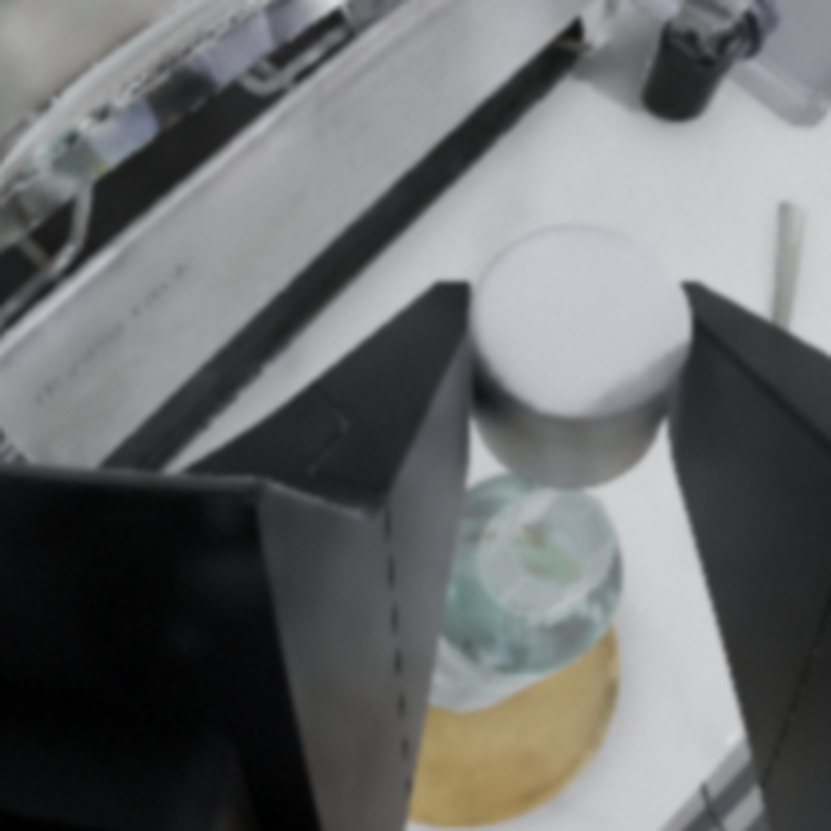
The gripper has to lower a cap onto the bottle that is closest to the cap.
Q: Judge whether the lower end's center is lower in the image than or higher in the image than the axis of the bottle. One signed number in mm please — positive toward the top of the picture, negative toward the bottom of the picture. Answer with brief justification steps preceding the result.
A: Lower end at [567, 399], bottle at [561, 538]
Gap along the axis ≈ 34.4 mm
Pushed straight on, it lands at [518, 482]
Its miss has a component of 55.4 px toward the top of the picture
Scale that way ≈ 6.33 px/mm
Offset = 55.4 / 6.33 = 8.8 mm
So: 8.8

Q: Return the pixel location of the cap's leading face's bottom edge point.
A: [572, 491]

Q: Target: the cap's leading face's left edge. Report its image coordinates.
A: [470, 401]

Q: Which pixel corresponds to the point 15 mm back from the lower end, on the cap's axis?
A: [577, 341]

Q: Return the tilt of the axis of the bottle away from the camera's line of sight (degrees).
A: 18

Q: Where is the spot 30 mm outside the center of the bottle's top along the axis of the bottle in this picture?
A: [614, 481]

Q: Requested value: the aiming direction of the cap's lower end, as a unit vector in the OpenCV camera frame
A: [0.03, 0.54, 0.84]

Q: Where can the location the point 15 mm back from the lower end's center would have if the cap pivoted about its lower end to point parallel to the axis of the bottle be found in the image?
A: [598, 345]

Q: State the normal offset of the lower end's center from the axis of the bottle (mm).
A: 10.8
